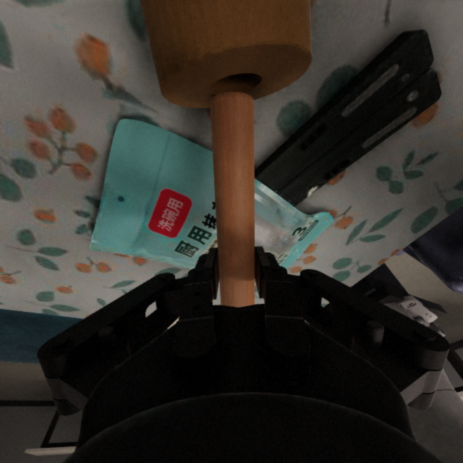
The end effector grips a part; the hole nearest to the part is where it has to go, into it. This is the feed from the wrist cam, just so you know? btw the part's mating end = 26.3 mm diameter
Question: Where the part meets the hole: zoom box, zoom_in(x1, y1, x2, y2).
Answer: zoom_in(150, 40, 340, 230)
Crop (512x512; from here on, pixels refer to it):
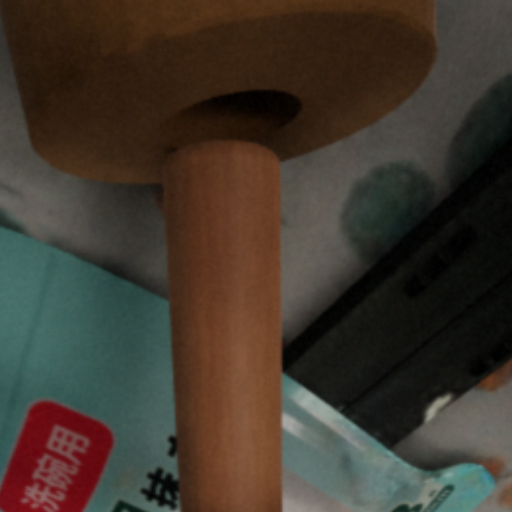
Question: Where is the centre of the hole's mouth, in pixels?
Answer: (228, 123)
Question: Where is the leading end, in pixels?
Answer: (221, 156)
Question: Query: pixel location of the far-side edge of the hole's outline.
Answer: (231, 145)
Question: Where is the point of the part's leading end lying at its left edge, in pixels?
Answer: (164, 159)
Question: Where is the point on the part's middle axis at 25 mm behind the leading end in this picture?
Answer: (224, 279)
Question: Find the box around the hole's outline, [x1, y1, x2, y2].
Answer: [157, 89, 301, 149]
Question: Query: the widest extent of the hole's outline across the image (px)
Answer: 147 px
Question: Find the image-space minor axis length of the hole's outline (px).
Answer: 51 px
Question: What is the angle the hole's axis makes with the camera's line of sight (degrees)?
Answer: 73.2°
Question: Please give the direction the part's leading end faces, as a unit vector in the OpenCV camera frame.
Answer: [-0.03, -0.95, -0.30]
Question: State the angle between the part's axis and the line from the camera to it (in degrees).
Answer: 74.6°
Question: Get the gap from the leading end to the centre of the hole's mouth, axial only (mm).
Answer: 3 mm
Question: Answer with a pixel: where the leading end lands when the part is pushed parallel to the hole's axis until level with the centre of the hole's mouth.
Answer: (218, 141)
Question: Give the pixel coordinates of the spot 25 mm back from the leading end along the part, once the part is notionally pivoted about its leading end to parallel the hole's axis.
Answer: (238, 278)
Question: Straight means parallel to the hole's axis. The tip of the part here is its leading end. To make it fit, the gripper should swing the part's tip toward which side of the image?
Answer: Left
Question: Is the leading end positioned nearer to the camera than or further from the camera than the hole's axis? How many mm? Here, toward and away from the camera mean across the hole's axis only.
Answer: further, 10 mm
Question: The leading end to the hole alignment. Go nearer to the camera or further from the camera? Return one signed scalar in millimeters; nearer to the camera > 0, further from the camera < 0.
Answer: 10
